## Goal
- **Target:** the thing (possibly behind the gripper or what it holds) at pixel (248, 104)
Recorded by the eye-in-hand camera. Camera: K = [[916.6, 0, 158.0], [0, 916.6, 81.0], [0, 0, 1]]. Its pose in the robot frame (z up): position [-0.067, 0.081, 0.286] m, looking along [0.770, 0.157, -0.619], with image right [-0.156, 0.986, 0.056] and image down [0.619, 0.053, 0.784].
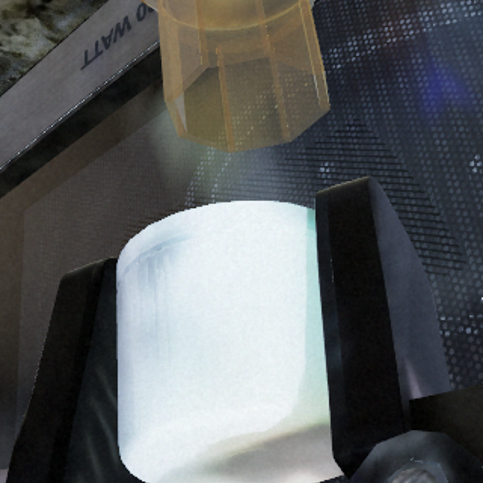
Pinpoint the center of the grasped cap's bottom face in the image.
(235, 261)
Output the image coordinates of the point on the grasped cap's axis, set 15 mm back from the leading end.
(248, 375)
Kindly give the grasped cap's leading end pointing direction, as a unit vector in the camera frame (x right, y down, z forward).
[-0.06, -0.78, 0.63]
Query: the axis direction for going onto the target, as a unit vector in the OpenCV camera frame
[-0.06, -0.78, 0.62]
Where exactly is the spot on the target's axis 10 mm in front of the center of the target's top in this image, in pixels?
(256, 161)
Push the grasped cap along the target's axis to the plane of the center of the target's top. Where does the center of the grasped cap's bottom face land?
(215, 97)
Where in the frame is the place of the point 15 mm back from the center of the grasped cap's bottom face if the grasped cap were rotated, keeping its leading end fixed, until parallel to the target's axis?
(248, 376)
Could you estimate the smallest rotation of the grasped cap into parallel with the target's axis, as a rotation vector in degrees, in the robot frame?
[0, 1, 0]
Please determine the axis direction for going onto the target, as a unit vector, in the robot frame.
[0.00, 0.00, -1.00]
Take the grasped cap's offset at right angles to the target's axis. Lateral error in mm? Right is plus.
-4.6 mm
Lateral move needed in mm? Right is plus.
4.6 mm
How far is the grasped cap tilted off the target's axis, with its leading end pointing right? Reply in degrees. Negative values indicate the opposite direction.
0
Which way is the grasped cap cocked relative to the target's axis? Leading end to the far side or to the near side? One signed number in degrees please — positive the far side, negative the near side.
1
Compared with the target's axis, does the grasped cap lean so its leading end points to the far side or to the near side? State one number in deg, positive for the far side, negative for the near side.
1
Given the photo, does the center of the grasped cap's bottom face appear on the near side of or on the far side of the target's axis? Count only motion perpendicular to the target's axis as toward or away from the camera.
near side
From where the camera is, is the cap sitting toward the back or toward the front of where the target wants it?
front
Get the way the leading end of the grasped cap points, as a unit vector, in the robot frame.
[0.01, 0.00, -1.00]
